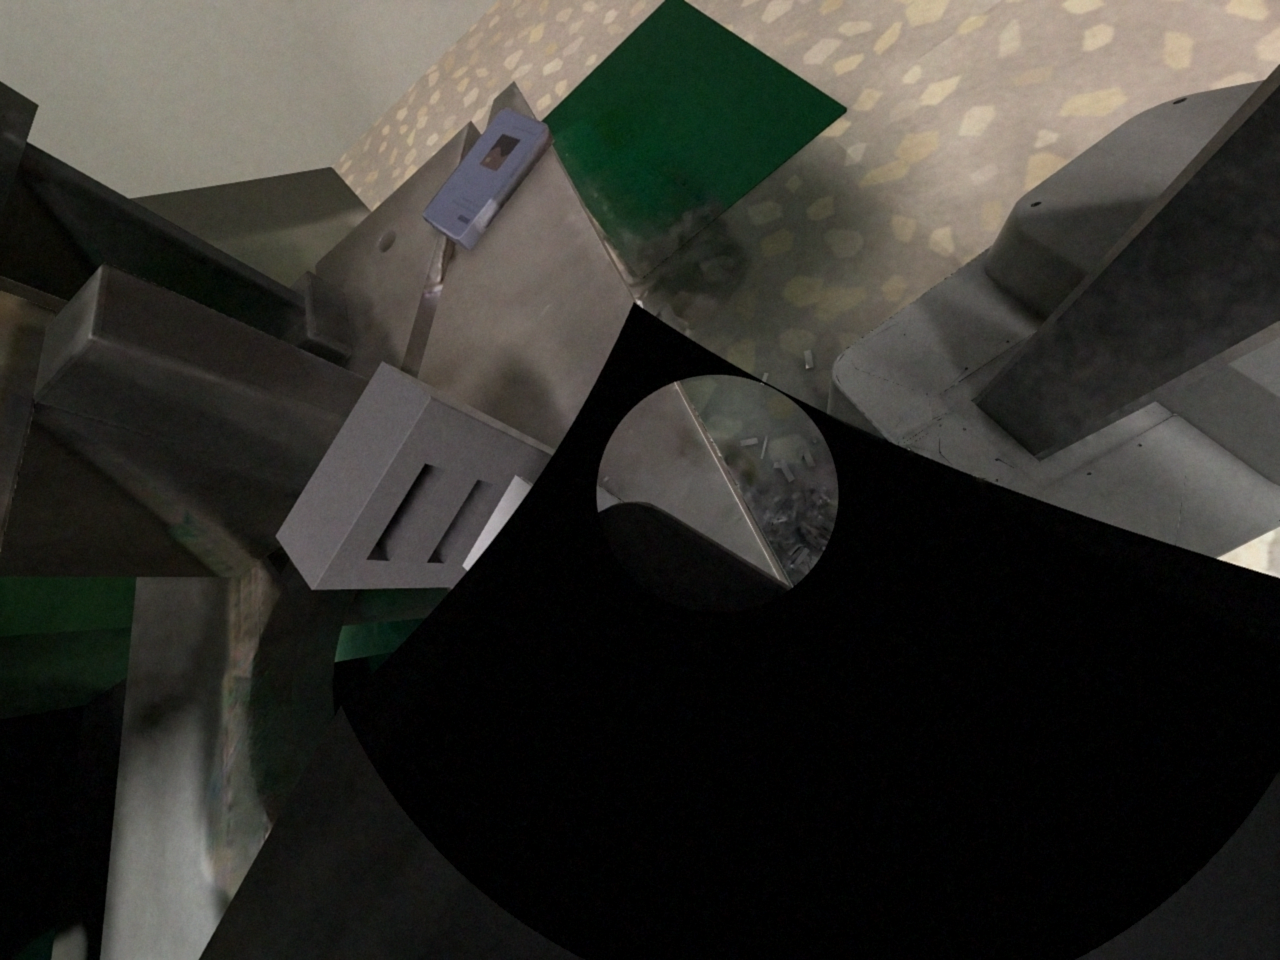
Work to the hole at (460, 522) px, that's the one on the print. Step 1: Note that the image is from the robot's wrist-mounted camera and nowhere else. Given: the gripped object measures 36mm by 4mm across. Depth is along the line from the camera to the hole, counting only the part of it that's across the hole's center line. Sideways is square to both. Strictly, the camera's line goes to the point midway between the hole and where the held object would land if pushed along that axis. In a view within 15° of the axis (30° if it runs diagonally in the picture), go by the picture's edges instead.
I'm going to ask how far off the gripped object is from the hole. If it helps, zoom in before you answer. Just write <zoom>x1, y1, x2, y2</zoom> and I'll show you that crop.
<zoom>230, 270, 560, 600</zoom>
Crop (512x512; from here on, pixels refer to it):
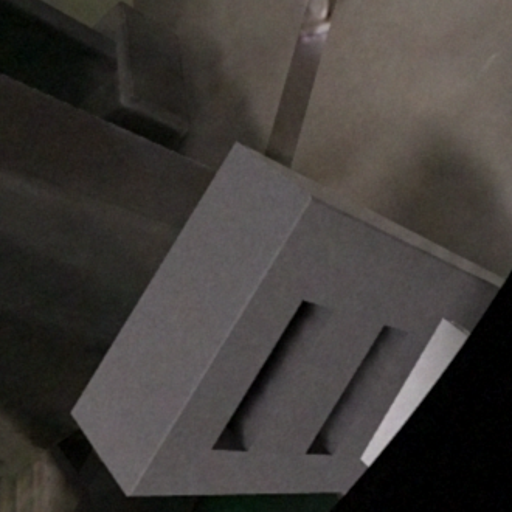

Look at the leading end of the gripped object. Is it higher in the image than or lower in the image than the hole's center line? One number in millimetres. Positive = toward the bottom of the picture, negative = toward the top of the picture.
-8.1

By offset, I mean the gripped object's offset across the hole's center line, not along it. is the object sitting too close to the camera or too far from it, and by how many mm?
too close to the camera, 27.8 mm

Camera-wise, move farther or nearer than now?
Farther

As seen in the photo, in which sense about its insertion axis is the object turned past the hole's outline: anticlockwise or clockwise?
anticlockwise

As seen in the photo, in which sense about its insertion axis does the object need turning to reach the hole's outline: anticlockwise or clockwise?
clockwise

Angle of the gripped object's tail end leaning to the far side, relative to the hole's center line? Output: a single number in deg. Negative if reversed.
1
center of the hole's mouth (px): [357, 391]
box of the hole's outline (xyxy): [304, 324, 408, 455]
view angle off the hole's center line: 48°
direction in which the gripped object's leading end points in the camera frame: [-0.77, -0.49, 0.42]
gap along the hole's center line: 34.1 mm
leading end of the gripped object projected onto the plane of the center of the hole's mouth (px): [324, 316]
